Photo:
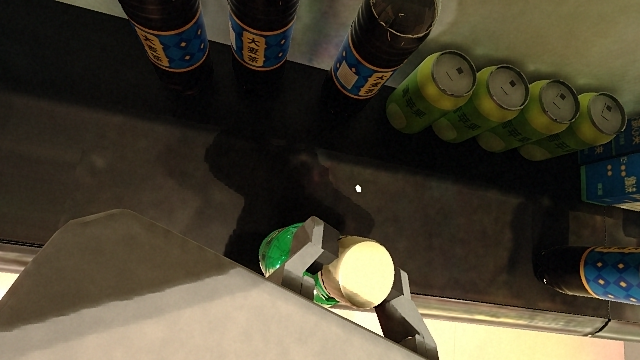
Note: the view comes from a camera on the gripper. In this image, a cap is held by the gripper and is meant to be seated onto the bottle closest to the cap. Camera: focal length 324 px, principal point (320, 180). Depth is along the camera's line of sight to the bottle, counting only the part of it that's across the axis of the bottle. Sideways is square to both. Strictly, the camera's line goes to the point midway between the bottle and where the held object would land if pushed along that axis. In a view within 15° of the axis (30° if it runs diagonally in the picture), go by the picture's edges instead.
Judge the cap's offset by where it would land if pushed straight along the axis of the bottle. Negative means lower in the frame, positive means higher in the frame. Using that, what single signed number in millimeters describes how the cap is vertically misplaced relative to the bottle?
+5 mm
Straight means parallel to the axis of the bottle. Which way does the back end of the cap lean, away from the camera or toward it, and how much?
Away from the camera, 13 degrees.
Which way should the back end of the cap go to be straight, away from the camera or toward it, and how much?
Toward the camera, 13 degrees.
